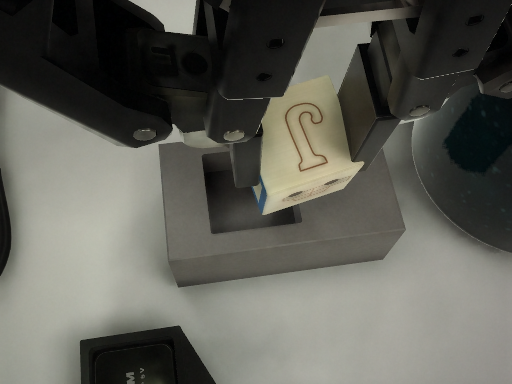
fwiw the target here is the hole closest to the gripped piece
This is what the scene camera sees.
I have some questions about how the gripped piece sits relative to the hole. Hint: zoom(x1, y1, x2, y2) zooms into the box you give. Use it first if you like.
zoom(90, 0, 400, 310)
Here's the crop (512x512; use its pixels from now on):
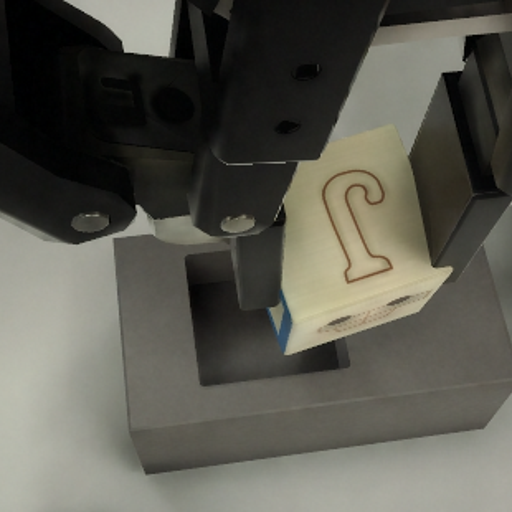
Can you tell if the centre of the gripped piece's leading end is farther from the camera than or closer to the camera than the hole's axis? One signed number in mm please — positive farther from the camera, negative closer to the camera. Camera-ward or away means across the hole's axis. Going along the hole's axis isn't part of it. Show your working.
Leading end at x=327, y=268, hole at x=265, y=309
Gap along the axis ≈ 14.1 mm
Pushed straight in, it lands at x=322, y=299
Its miss has a component of 17.0 px farther from the camera
Scale that way ≈ 4.09 px/mm
Offset = 17.0 / 4.09 = 4.2 mm
Answer: 4.2
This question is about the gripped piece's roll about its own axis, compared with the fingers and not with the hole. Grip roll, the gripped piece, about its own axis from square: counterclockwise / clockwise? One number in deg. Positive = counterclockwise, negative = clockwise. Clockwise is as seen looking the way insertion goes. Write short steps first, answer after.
Across its leading end, its midline runs from x=259, y=290 to x=395, y=246
Square in the fingers, that would run from x=256, y=278 to x=398, y=258
So it's rolled about 10° counterclockwise
Answer: 10
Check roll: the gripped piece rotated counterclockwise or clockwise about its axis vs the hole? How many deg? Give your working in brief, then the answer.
Across its leading end, its midline runs from x=259, y=290 to x=395, y=246
Matched to the hole, that would run from x=256, y=277 to x=398, y=259
So it's rolled about 11° counterclockwise
Answer: Counterclockwise, 11°
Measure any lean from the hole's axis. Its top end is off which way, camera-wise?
Toward the camera.
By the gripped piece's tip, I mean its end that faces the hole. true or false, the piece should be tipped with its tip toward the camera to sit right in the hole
true
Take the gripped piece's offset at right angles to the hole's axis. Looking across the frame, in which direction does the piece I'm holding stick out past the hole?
To the right.
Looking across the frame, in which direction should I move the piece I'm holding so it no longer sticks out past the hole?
To the left.
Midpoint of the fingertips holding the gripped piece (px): x=337, y=244
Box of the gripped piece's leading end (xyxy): [236, 183, 420, 357]
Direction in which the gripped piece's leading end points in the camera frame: [-0.04, 0.23, 0.97]
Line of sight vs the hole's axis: 26°
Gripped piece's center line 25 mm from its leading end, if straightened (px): x=339, y=201
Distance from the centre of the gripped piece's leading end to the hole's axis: 12.9 mm
